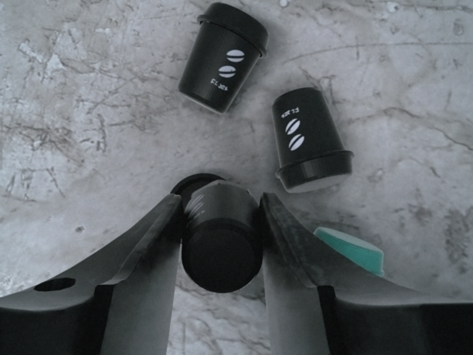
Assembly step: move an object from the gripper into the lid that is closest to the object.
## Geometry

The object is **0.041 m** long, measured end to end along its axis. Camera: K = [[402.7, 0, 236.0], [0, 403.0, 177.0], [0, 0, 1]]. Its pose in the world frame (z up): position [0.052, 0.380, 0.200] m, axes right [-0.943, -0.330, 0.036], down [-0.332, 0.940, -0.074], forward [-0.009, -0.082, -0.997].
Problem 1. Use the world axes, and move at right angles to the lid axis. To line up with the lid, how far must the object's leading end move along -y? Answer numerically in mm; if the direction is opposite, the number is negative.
-1.8
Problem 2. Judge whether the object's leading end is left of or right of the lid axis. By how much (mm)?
8.8 mm right
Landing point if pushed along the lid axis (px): (222, 214)
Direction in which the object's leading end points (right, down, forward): [-0.03, -0.24, 0.97]
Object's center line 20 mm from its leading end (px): (222, 233)
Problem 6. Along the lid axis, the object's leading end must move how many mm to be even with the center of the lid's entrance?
Unclear when looking along the axis: roughly 13 to 33 mm. A look from the side would settle it.
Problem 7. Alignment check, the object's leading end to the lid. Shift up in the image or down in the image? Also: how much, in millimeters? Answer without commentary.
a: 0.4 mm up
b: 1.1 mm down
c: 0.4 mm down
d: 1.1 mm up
d
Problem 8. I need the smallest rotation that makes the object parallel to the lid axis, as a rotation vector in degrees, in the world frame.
[17, 6, 0]
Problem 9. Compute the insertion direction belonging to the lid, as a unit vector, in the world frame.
[0.00, 0.00, -1.00]
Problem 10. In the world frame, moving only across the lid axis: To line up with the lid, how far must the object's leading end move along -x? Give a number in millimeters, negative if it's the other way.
-8.7
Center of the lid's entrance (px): (204, 211)
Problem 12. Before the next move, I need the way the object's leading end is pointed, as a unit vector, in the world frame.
[0.10, -0.30, -0.95]
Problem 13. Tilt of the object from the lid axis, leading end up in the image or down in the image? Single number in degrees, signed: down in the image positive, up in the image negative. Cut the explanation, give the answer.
-18
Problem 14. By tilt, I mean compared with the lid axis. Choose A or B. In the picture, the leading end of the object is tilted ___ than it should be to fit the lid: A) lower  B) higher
B
